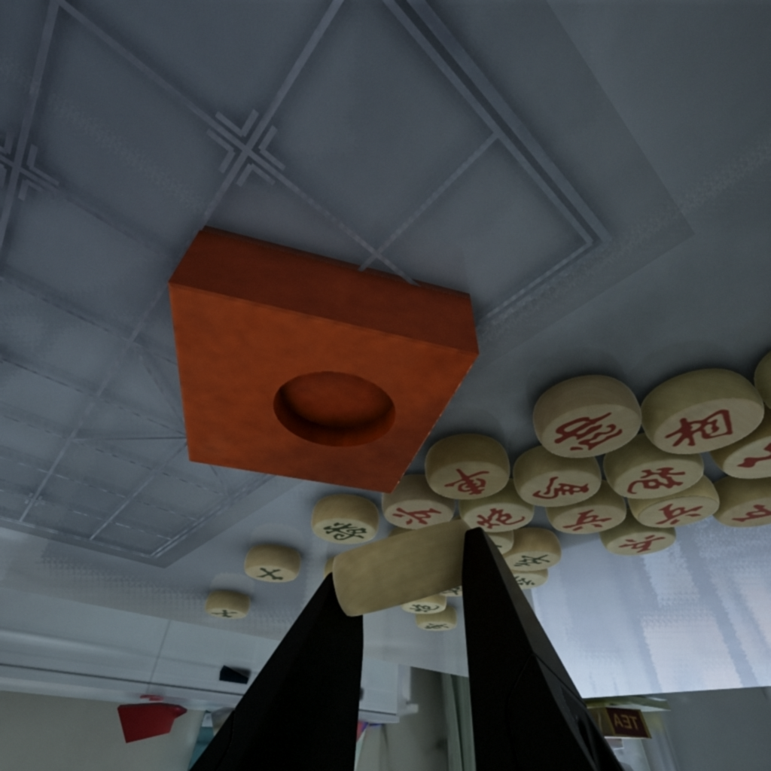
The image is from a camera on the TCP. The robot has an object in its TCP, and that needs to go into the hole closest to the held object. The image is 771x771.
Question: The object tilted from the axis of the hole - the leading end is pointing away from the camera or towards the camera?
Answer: Towards
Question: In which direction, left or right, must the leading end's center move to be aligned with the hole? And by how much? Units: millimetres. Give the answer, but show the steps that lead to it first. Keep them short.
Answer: Leading end at (399, 538), hole at (334, 413)
Gap along the axis ≈ 37.2 mm
Pushed straight in, it lands at (400, 420)
Its miss has a component of 66.4 px right
Scale that way ≈ 3.25 px/mm
Offset = 66.4 / 3.25 = 20.4 mm
Final answer: Left, 20.4 mm
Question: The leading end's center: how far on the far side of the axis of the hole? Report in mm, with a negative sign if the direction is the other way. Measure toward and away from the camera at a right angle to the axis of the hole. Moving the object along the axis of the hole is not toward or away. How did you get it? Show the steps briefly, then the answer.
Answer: Leading end at (399, 538), hole at (334, 413)
Gap along the axis ≈ 37.2 mm
Pushed straight in, it lands at (400, 420)
Its miss has a component of 3.0 px away from the camera
Scale that way ≈ 1.96 px/mm
Offset = 3.0 / 1.96 = 1.5 mm
Final answer: 1.5
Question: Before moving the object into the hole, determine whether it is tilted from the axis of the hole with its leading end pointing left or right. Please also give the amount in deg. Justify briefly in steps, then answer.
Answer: Leading end at (399, 538)
10 mm back along its center line: (411, 580)
If it were straight, that would be at (399, 580)
The difference has a component of 12.8 px right
At about 4.13 px/mm, that's 12.8 / 4.13 = 3.1 mm
Its back end leans asin(3.1 / 10) = 18° that way, so its leading end points left
Final answer: Left, 18°
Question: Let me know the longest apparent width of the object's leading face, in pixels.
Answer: 140 px
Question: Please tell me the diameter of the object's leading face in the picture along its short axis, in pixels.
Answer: 9 px
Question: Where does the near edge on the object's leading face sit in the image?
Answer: (414, 529)
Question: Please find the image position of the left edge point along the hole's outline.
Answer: (273, 408)
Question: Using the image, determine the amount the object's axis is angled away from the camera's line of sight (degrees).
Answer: 87°
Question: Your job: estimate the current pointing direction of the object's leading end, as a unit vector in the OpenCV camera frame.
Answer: [-0.26, -0.89, 0.38]
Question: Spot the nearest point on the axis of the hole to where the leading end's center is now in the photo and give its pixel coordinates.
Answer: (318, 531)
